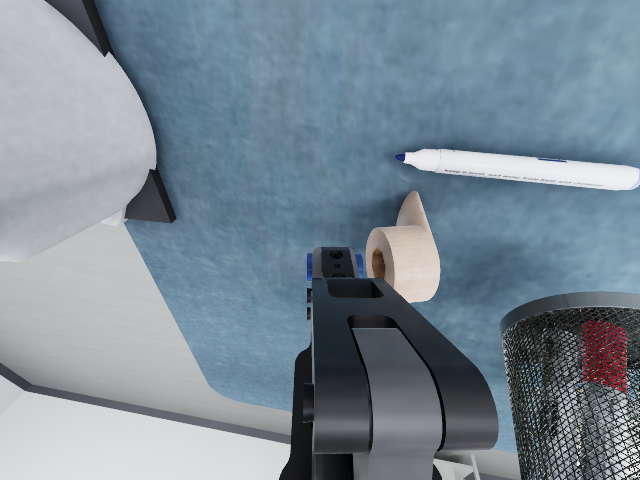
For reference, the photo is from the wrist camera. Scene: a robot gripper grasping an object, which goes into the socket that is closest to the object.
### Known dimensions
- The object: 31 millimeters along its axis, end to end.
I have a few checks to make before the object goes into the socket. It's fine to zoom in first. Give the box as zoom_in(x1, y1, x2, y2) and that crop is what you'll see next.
zoom_in(280, 190, 430, 340)
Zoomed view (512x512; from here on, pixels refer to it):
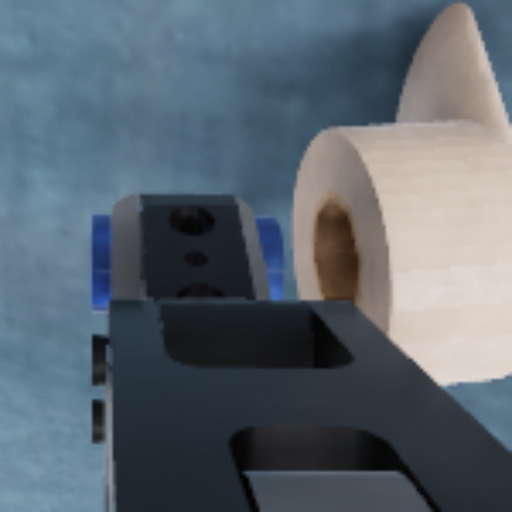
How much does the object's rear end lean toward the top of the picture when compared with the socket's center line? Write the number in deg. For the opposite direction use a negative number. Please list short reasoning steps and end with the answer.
Leading end at [275, 262]
30 mm back along its center line: [97, 263]
If it were straight, that would be at [99, 276]
The difference has a component of 13.4 px toward the top of the picture
At about 6.07 px/mm, that's 13.4 / 6.07 = 2.2 mm
Its rear end leans asin(2.2 / 30) = 4° that way, so its leading end points toward the bottom of the picture
Final answer: 4
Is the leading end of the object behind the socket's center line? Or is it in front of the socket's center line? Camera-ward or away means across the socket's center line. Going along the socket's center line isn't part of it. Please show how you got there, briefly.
Leading end at [275, 262], socket at [334, 258]
Gap along the axis ≈ 12.0 mm
Pushed straight in, it lands at [342, 257]
Its miss has a component of 8.1 px toward the viewer
Scale that way ≈ 2.14 px/mm
Offset = 8.1 / 2.14 = 3.8 mm
Final answer: In front
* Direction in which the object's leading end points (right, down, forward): [1.00, 0.00, 0.05]
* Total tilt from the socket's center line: 7°
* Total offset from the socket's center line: 3.8 mm
